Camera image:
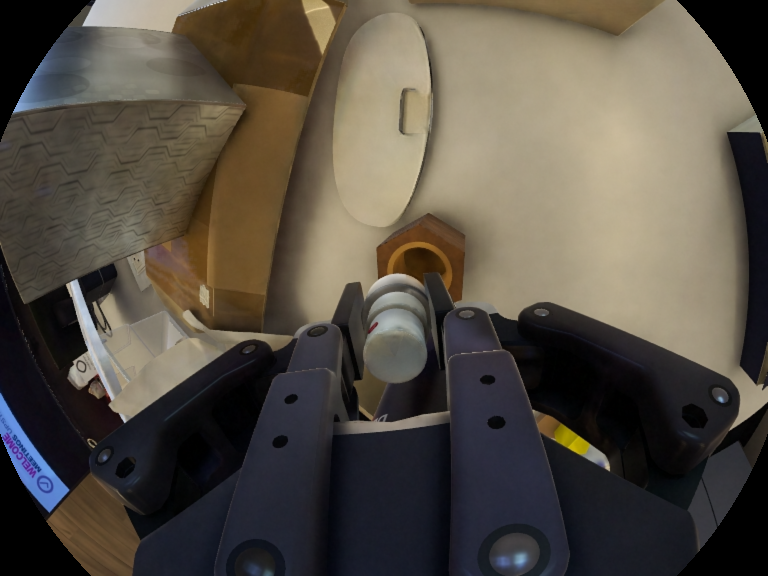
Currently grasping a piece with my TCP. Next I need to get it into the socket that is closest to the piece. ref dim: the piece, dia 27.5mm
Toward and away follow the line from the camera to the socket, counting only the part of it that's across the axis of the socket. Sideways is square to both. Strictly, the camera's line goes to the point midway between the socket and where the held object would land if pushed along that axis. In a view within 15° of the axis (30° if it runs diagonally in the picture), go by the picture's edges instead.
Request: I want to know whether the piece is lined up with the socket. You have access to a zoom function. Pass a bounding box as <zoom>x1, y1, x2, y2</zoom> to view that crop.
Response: <zoom>300, 190, 510, 400</zoom>
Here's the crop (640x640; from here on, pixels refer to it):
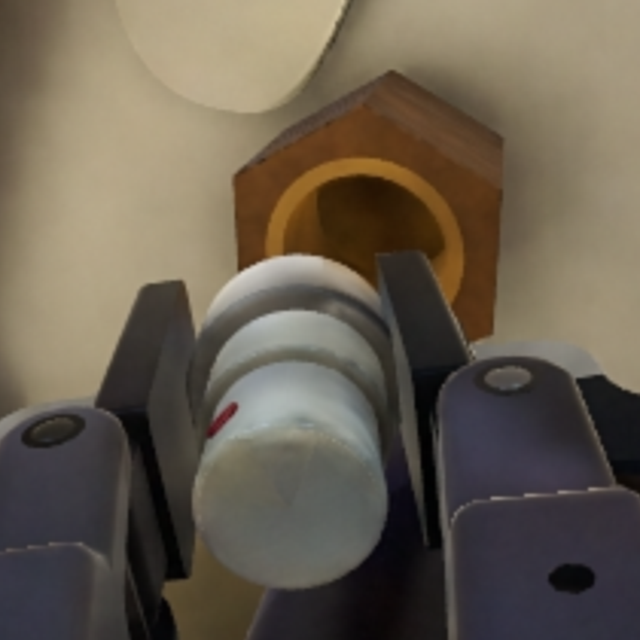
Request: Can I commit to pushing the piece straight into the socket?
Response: Not yet. Swing the piece's tail end 9° to the left and 14° further from the camera, pivoting on its leading end. Shift the piece 0.2 cm to the right and 0.3 cm nearer to the camera. Then guide it straight in.
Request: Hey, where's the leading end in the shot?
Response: (298, 350)
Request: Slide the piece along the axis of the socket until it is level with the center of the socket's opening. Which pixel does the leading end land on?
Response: (344, 262)
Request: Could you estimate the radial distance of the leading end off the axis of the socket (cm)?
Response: 0.4 cm
